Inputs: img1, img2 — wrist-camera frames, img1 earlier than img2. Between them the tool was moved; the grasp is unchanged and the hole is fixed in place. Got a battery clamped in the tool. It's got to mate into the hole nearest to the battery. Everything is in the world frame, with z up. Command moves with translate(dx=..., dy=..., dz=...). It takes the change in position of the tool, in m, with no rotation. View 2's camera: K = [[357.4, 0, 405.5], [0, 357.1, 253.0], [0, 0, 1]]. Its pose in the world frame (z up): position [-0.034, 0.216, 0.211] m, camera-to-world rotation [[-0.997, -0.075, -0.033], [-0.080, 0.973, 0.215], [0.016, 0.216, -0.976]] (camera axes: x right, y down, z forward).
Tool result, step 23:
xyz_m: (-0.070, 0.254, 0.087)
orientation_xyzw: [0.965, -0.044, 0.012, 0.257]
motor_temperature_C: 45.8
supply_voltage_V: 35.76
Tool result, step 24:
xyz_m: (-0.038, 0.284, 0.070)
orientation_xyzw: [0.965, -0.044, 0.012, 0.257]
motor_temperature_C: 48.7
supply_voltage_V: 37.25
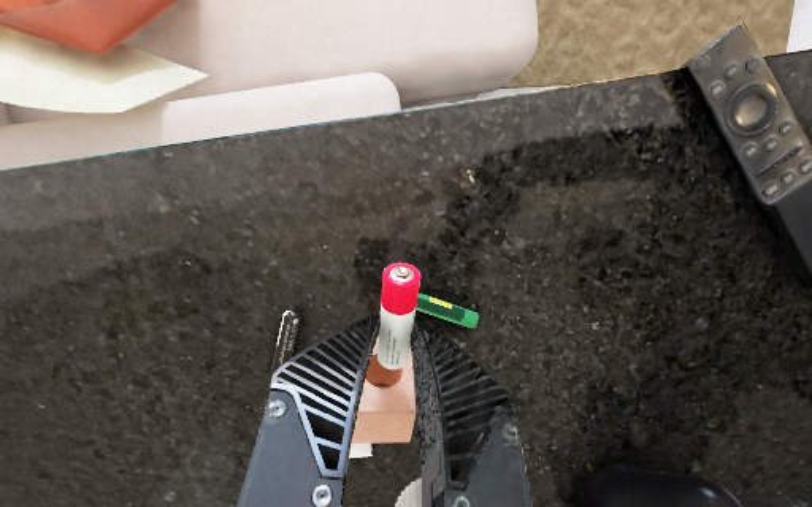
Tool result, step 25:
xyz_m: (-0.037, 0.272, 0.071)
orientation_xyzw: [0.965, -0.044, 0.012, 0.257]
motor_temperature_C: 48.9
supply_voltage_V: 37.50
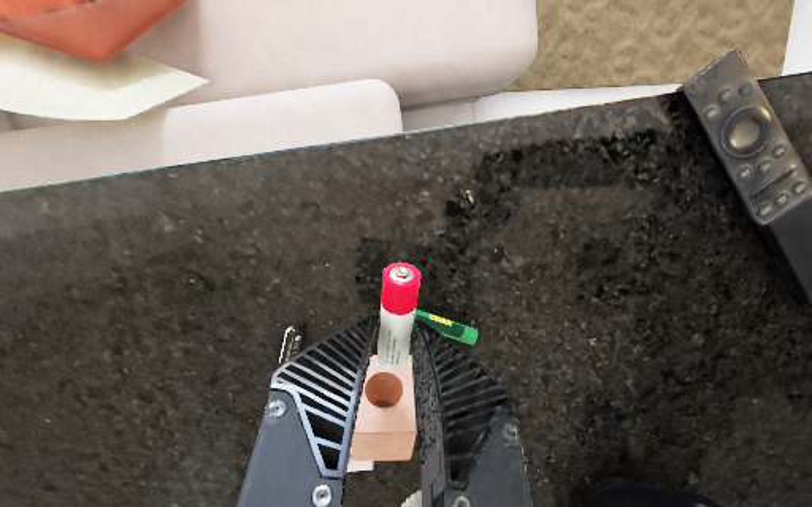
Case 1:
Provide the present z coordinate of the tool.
0.071 m
